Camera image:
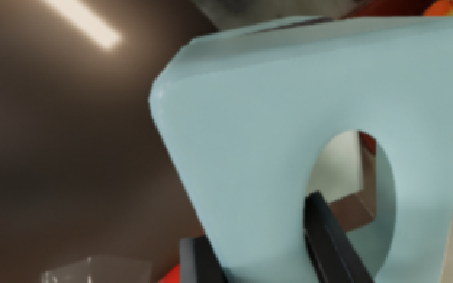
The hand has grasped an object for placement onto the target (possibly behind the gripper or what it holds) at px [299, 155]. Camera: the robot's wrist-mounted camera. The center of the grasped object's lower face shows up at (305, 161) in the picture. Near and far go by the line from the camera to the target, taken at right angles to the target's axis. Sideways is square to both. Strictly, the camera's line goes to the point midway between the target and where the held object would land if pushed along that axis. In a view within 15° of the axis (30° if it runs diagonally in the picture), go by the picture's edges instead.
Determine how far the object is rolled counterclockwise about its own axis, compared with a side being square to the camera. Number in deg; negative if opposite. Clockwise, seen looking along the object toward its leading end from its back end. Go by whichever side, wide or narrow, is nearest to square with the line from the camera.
-23

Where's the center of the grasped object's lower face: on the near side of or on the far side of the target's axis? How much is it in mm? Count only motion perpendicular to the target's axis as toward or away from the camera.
far side, 5 mm

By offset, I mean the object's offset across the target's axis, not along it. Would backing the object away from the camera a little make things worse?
Yes

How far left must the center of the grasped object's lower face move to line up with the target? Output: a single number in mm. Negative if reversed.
1

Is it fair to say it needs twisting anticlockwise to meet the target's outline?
Yes

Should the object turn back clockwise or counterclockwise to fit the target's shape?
counterclockwise
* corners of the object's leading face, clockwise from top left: (166, 46), (377, 14), (379, 221), (251, 272)
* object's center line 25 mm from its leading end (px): (319, 180)
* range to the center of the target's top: 16.2 cm
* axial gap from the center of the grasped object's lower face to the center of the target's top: 4 mm
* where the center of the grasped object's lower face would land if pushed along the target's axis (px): (304, 159)
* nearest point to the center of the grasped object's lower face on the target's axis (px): (300, 158)
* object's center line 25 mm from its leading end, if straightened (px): (319, 180)
